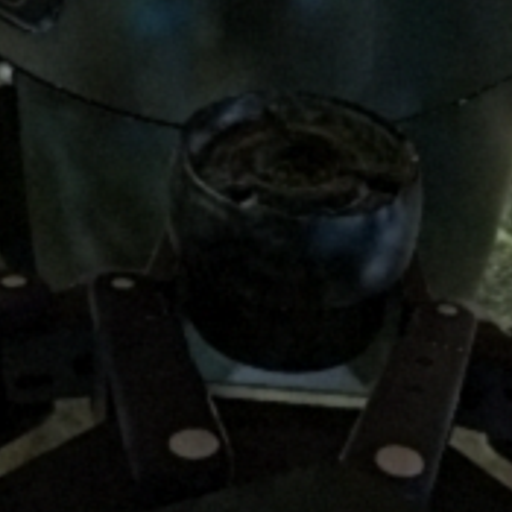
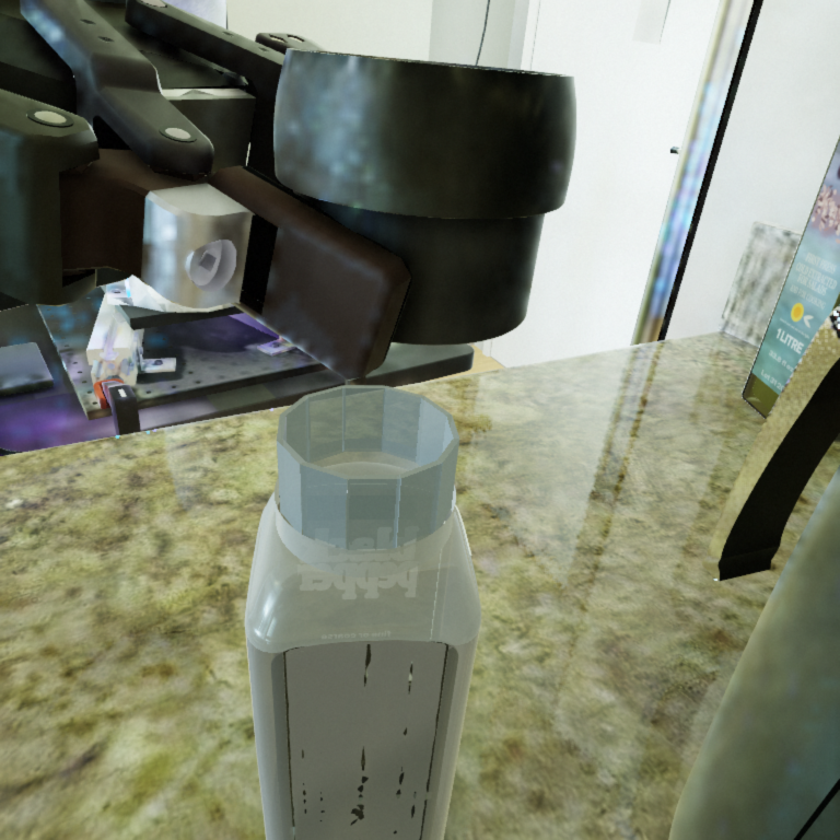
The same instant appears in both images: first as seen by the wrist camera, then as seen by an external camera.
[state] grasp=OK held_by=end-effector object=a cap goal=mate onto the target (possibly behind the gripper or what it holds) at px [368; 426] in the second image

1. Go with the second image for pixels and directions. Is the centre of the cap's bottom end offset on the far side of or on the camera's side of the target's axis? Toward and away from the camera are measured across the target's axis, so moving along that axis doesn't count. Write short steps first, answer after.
The second image: leading end at (411, 299), target at (368, 426)
The first image: leading end at (286, 304), target at (296, 406)
Let g be the gap along the axis, d the offset away from the second image's camera, and s the offset to the right in the second image
s ≈ 7.7 mm
In the second image it looks 26.2 mm out along the axis: 0.85 g + 0.52 d - 0.02 s = 26.2
In the first image it looks 23.5 mm out along the axis: 0.65 g - 0.44 d + 0.62 s = 23.5
Solving: g = 30.0 mm, d = 1.7 mm
So: Far side
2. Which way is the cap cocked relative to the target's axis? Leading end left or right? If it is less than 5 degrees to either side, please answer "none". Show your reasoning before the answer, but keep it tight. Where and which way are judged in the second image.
Leading end at (411, 299)
30 mm back along its center line: (424, 139)
If it were straight, that would be at (422, 139)
The difference has a component of 2.1 px right
At about 5.57 px/mm, that's 2.1 / 5.57 = 0.4 mm
Its top leans asin(0.4 / 30) = 1° that way, so its leading end points left
So: none
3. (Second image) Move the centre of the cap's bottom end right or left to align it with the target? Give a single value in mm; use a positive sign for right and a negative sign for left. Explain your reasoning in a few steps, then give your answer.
Leading end at (411, 299), target at (368, 426)
Gap along the axis ≈ 29.9 mm
Pushed straight on, it lands at (402, 425)
Its miss has a component of 33.9 px right
Scale that way ≈ 4.43 px/mm
Offset = 33.9 / 4.43 = 7.7 mm
So: -7.7
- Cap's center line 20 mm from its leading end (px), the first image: (293, 237)
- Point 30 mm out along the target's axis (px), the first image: (308, 323)
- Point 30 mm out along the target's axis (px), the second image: (373, 299)
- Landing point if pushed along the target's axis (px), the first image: (277, 387)
